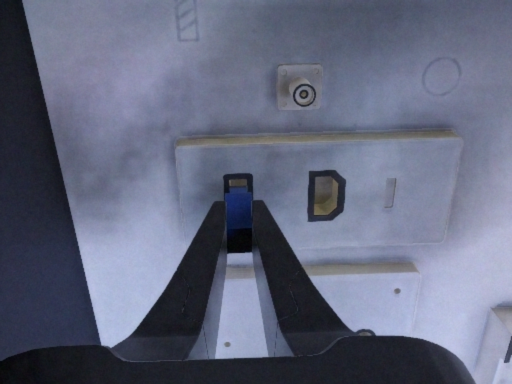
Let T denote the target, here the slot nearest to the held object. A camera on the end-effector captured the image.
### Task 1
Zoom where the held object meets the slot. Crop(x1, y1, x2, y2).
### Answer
crop(200, 150, 310, 260)
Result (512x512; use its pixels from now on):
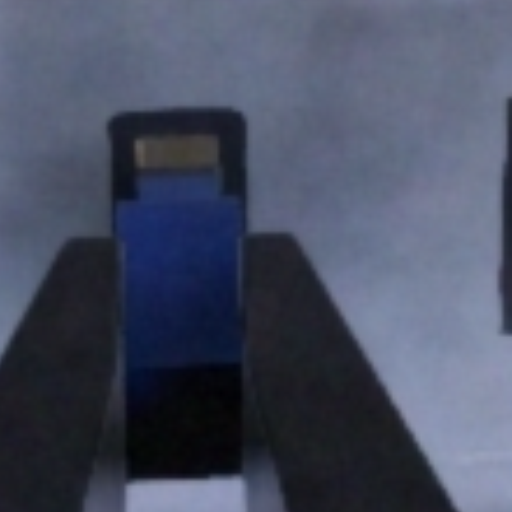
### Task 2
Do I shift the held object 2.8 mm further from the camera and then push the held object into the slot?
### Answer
Yes. It's already straight, so go ahead.
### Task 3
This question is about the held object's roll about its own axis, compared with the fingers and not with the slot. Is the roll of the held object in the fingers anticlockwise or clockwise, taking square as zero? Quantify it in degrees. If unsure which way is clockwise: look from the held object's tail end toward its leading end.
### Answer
anticlockwise, 2°
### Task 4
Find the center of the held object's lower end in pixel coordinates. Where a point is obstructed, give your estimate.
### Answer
(183, 265)
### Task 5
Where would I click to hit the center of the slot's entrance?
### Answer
(181, 234)
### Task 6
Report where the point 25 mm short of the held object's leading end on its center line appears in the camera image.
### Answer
(186, 418)
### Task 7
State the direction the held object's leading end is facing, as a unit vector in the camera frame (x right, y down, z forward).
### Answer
[-0.05, -0.42, 0.91]
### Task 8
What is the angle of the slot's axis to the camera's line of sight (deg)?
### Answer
26°
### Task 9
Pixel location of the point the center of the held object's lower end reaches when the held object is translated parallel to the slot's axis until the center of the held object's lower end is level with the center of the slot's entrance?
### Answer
(183, 206)
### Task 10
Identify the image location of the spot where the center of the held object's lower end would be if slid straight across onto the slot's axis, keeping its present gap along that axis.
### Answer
(180, 294)
